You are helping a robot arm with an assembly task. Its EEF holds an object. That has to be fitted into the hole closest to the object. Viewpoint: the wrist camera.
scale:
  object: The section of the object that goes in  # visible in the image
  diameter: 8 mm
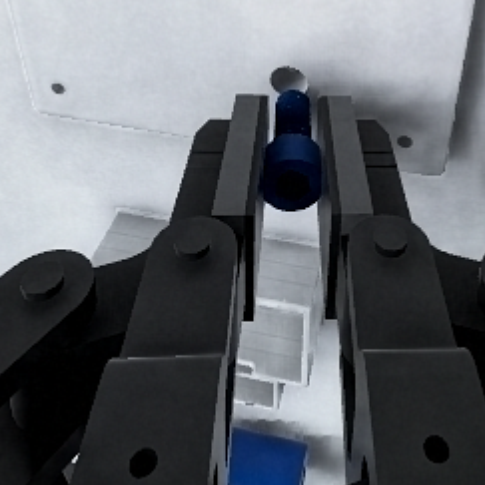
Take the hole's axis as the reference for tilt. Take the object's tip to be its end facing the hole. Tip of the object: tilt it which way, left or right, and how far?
10° to the right

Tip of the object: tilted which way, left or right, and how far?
10° to the left

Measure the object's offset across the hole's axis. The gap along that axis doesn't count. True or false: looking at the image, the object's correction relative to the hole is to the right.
False

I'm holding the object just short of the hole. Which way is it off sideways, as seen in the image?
Right.

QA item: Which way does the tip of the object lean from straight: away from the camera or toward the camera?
The tip leans 12° away from the camera.

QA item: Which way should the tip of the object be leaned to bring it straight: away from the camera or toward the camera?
The tip should be leaned 12° toward the camera.

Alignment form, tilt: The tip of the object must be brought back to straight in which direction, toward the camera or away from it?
The tip must be brought back 12° toward the camera.

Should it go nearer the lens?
Yes
